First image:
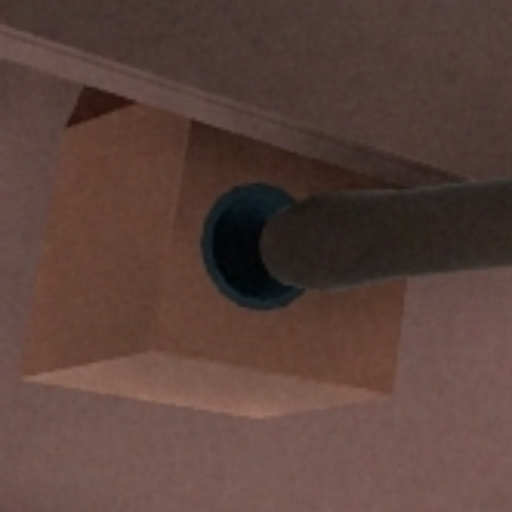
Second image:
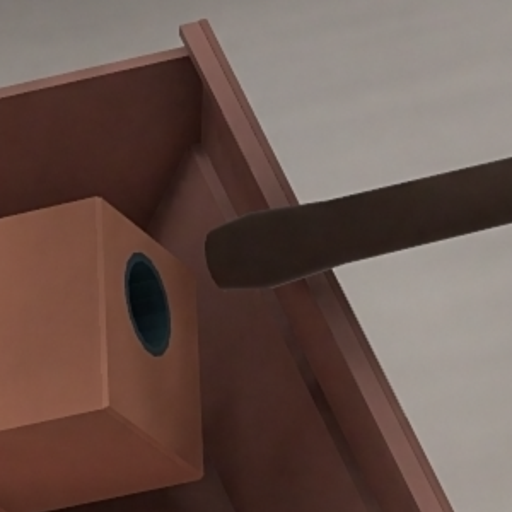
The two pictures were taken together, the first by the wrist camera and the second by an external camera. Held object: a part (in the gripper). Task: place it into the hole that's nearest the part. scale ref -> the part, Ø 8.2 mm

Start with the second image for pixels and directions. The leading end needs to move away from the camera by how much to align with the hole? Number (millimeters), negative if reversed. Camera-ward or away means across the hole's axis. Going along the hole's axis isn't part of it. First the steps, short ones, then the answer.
The second image: leading end at (220, 259), hole at (147, 304)
The first image: leading end at (296, 245), hole at (261, 246)
Let g be the gap along the axis, d the offset away from the second image's camera, and s the offset downward in the second image
s ≈ -2.9 mm
In the second image it looks 8.5 mm out along the axis: 0.92 g + 0.39 d = 8.5
In the first image it looks 0.6 mm across the axis (down is positive): -1.0 d = 0.6
Solving: g = 9.5 mm, d = -0.6 mm
So: 0.6

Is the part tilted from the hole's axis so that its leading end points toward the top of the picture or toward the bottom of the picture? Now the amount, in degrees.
down, 1°

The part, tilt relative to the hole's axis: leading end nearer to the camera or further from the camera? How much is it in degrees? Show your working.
Leading end at (220, 259)
30 mm back along its center line: (473, 199)
If it were straight, that would be at (482, 201)
The difference has a component of 7.1 px nearer to the camera
At about 3.17 px/mm, that's 7.1 / 3.17 = 2.2 mm
Its rear end leans asin(2.2 / 30) = 4° that way, so its leading end points further from the camera
So: further, 4°
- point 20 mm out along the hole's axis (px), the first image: (398, 212)
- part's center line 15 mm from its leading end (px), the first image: (405, 233)
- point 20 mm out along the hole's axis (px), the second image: (319, 266)
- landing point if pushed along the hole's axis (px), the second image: (139, 277)
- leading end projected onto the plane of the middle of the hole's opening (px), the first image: (233, 261)

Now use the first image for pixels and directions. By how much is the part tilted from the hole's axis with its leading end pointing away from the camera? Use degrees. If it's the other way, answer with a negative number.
1

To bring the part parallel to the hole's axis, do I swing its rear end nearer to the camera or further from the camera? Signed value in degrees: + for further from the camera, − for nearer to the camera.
1

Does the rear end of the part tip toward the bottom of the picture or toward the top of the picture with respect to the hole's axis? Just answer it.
down

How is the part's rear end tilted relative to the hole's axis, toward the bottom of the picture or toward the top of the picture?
down

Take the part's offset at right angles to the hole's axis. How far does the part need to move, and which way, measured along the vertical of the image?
0.7 mm toward the top

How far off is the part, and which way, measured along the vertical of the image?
0.7 mm toward the bottom
